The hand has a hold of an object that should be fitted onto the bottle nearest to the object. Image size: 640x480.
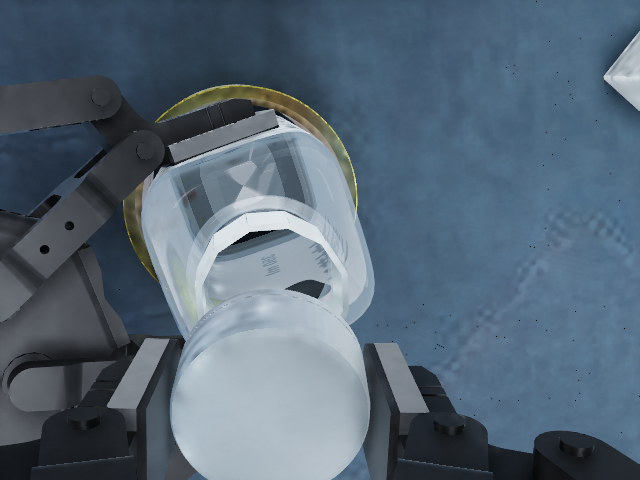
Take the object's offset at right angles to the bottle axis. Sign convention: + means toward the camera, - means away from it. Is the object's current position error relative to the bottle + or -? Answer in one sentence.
The error is -.

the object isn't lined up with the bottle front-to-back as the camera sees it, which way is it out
back, away from the camera

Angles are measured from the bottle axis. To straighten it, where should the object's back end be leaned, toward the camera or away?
It should be leaned toward the camera.

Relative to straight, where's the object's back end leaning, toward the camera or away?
It's leaning away from the camera.

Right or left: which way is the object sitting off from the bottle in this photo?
left

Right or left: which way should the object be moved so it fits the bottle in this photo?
right

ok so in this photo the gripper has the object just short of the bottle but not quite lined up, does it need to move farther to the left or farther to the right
farther to the right

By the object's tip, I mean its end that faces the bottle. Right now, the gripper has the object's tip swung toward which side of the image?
Right

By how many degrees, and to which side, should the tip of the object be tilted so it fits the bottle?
7.3° to the left

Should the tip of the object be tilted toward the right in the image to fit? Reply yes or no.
no
